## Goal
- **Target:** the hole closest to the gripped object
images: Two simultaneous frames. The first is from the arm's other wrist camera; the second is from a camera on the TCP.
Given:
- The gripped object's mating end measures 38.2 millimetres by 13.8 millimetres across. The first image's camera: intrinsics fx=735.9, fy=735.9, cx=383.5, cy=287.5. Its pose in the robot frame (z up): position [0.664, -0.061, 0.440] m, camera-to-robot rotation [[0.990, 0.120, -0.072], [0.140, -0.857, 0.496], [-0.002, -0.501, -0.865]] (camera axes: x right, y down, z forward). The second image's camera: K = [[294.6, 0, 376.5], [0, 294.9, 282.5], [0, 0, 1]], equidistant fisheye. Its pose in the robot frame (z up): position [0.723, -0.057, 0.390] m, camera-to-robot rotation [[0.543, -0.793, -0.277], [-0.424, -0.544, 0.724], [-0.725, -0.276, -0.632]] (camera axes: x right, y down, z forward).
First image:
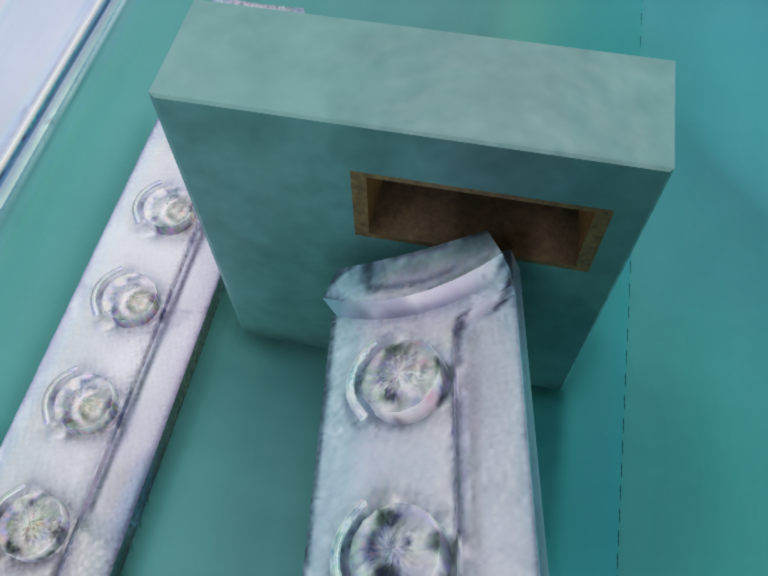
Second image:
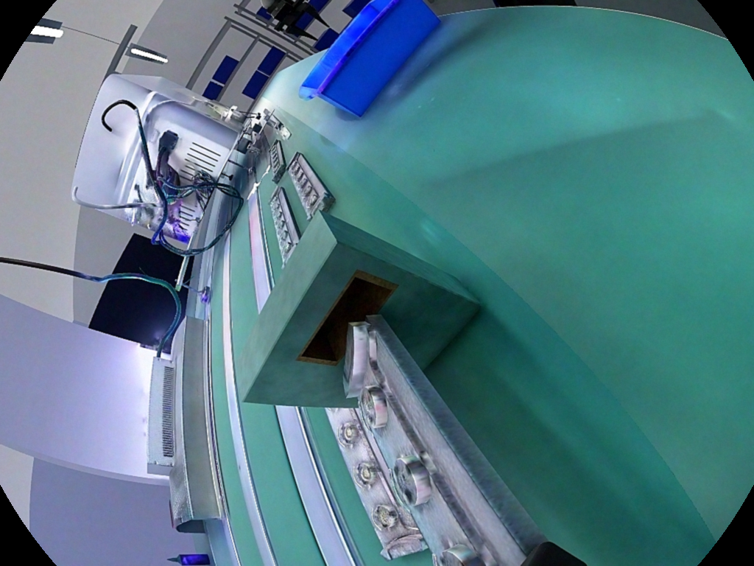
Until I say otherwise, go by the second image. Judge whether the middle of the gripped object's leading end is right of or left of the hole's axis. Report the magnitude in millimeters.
Right, 1 mm
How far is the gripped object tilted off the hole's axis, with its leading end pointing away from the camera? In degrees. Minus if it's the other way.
13
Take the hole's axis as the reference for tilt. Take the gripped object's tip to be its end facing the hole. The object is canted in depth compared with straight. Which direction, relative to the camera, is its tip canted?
Away from the camera
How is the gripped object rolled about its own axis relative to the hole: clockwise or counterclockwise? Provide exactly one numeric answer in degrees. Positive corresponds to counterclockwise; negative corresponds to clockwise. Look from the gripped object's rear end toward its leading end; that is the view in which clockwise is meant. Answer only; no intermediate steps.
24
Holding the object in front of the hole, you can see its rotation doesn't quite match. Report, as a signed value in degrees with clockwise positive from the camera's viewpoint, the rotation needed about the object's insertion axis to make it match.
+24 degrees
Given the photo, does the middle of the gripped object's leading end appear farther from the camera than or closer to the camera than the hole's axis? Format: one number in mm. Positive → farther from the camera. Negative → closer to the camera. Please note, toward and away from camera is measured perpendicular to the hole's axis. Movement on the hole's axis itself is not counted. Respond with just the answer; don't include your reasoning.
15
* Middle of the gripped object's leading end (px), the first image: [421, 270]
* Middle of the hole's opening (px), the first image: [474, 223]
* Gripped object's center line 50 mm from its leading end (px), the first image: [418, 497]
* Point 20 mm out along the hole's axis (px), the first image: [459, 310]
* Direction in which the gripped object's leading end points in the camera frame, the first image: [0.04, -0.77, 0.64]
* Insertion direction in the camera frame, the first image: [0.20, -0.85, 0.49]
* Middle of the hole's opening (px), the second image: [344, 324]
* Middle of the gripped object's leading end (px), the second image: [360, 353]
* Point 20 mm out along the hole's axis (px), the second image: [362, 362]
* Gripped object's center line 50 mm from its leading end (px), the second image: [409, 447]
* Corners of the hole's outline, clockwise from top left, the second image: [355, 276], [392, 290], [337, 361], [301, 356]
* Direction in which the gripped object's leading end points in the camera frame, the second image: [-0.35, -0.41, 0.84]
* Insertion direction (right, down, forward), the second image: [-0.39, -0.59, 0.71]
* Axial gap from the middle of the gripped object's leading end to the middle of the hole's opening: 6 mm
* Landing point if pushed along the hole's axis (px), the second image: [355, 344]
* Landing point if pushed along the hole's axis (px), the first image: [426, 248]
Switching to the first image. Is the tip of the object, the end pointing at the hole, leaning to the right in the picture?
No
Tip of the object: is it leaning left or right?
Left.
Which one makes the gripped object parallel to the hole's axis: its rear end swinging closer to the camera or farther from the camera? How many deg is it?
Farther, 10°
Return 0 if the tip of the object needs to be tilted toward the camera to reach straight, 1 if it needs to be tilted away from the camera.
0
